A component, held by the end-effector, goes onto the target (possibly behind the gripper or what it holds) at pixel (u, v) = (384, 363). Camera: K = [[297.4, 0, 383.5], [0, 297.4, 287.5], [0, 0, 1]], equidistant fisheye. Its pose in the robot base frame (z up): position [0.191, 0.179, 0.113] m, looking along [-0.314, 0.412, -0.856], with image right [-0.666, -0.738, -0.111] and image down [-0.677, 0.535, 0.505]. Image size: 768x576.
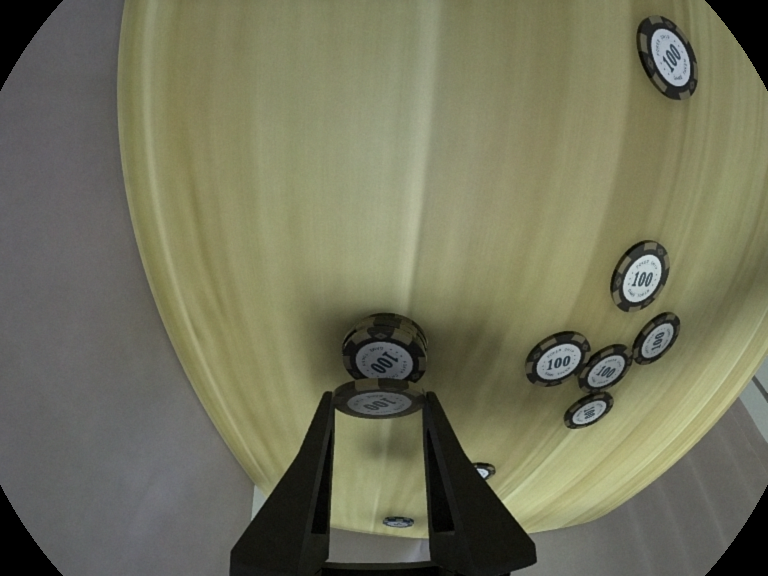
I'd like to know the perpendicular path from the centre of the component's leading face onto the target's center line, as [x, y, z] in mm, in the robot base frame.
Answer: [1.3, -1.1, 0.0]
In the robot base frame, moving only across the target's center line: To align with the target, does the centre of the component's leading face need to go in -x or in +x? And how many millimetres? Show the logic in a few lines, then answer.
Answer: Move right ≈ -0.3 mm, along [-0.75, -0.67, 0.00]
Move away from the camera ≈ -1.7 mm, along [-0.67, 0.75, 0.00]
x: -0.3 × -0.75 + -1.7 × -0.67 = 1.4 mm
=> +x, 1.4 mm
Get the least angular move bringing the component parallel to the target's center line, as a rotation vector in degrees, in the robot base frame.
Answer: [5, 17, 0]
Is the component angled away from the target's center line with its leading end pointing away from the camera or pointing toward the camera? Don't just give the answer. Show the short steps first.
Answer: If it were straight, the component would be seen about 52° from end-on
It's seen about 68° from end-on
Its rear end leans 68 - 52 = 16° away from the camera, so its leading end points toward the camera
=> toward
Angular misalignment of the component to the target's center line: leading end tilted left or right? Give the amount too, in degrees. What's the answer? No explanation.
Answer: left, 9°
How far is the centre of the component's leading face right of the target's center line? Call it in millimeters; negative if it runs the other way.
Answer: 0.3
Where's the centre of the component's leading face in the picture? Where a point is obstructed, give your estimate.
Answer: (379, 397)
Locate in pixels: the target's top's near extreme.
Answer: (389, 330)
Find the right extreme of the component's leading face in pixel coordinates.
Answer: (425, 397)
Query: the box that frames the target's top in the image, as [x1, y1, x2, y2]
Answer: [342, 330, 427, 391]
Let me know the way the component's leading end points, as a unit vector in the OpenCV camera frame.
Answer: [-0.02, -0.72, 0.69]
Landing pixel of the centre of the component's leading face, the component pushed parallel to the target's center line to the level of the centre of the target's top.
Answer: (384, 366)
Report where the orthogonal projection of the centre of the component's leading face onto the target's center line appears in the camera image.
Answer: (378, 395)
